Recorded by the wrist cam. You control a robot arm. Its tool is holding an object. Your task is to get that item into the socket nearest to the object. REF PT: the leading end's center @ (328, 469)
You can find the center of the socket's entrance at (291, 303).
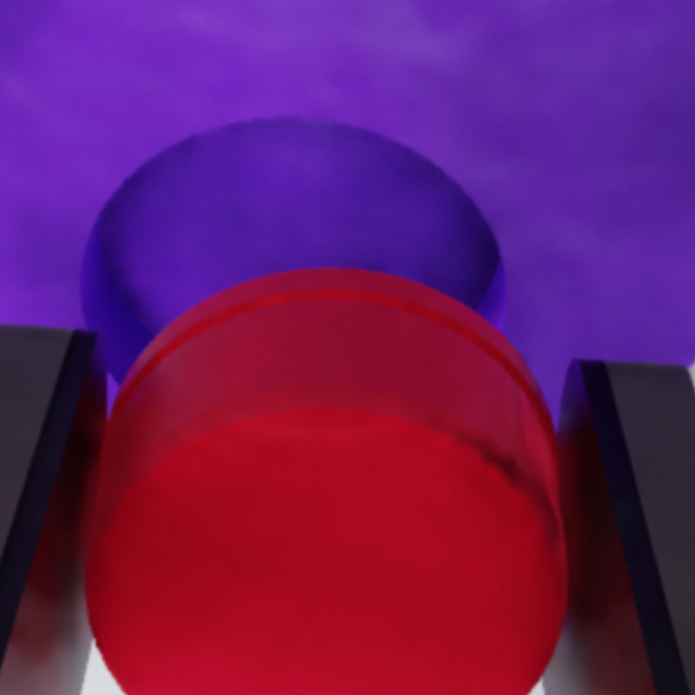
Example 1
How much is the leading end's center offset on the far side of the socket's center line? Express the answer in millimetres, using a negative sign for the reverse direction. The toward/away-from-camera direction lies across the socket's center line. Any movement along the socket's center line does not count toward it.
-2.2
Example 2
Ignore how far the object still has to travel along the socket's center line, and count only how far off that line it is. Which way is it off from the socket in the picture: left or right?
Right
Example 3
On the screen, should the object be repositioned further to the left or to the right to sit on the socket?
It should be repositioned further to the left.
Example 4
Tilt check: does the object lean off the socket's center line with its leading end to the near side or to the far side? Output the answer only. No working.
far side
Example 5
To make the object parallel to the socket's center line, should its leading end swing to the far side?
no
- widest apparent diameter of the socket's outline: 426 px
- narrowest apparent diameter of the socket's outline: 344 px
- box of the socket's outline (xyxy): [80, 118, 506, 463]
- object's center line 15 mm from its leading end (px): (321, 613)
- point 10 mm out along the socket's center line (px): (281, 388)
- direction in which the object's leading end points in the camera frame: [0.07, -0.49, 0.87]
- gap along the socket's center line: 20.5 mm
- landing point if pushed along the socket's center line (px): (342, 284)
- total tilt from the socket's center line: 8.5 deg
